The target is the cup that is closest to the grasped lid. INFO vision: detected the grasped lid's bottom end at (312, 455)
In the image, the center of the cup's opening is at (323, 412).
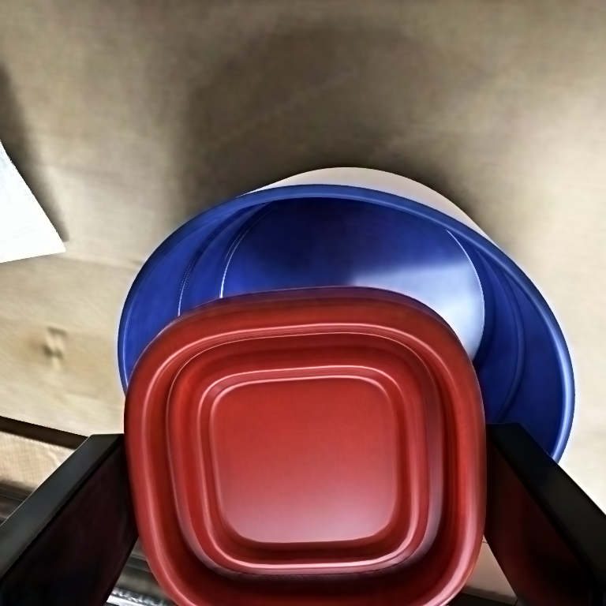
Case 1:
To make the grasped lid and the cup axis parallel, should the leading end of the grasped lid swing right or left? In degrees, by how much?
5° right
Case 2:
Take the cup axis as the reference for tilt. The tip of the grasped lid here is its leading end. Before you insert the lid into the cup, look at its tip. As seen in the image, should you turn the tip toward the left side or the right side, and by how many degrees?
The right side, 5 degrees
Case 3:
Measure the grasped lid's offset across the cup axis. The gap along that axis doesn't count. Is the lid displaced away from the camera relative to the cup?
No
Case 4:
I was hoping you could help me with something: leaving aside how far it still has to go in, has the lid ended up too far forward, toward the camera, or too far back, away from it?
forward
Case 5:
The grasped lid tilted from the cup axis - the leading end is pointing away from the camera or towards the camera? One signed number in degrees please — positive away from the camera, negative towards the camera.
19
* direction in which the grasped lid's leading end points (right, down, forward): [0.05, -0.16, 0.99]
